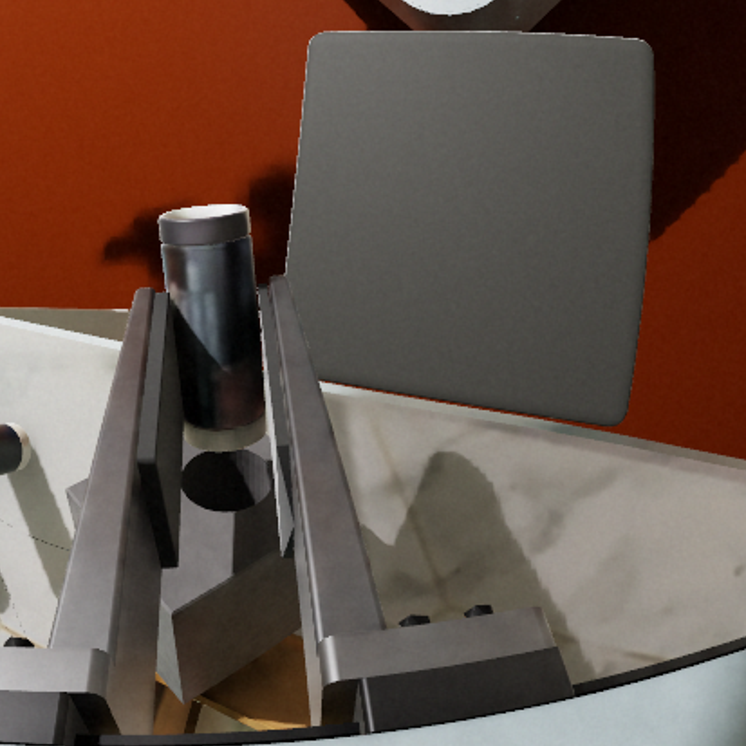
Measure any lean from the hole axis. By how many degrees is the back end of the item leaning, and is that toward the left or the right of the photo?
3.2°, toward the left.

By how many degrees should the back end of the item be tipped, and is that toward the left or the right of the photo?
3.2°, toward the right.

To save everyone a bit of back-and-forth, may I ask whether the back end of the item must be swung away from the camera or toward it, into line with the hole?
Toward

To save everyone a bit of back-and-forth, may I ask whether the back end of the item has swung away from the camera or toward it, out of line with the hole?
Away

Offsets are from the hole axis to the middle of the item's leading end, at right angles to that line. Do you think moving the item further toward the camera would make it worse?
Yes
